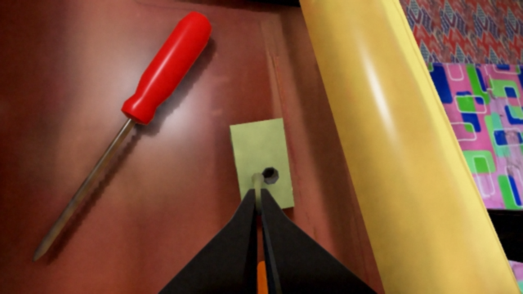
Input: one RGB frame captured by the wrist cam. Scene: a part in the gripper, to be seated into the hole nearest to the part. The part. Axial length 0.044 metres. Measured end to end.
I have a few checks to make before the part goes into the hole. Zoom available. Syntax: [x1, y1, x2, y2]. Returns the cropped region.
[200, 110, 300, 210]
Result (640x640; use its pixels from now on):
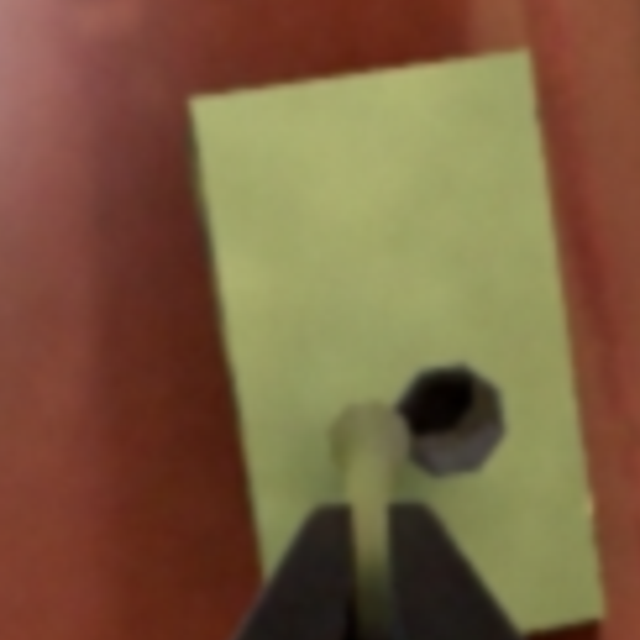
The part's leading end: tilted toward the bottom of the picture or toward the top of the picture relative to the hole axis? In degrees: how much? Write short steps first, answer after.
Leading end at (368, 435)
30 mm back along its center line: (372, 579)
If it were straight, that would be at (403, 521)
The difference has a component of 58.5 px toward the bottom of the picture
At about 12.91 px/mm, that's 58.5 / 12.91 = 4.5 mm
Its back end leans asin(4.5 / 30) = 9° that way, so its leading end points toward the top of the picture
Answer: Up, 9°
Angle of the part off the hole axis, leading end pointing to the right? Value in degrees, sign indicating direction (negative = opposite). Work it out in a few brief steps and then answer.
Leading end at (368, 435)
30 mm back along its center line: (372, 579)
If it were straight, that would be at (403, 521)
The difference has a component of 30.5 px to the left
At about 13.13 px/mm, that's 30.5 / 13.13 = 2.3 mm
Its back end leans asin(2.3 / 30) = 4° that way, so its leading end points to the right
Answer: 4
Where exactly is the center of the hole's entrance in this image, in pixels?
(449, 420)
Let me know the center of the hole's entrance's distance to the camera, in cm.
14.6 cm
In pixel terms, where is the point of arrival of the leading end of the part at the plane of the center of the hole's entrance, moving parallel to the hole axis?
(368, 434)
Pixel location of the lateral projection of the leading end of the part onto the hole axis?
(450, 422)
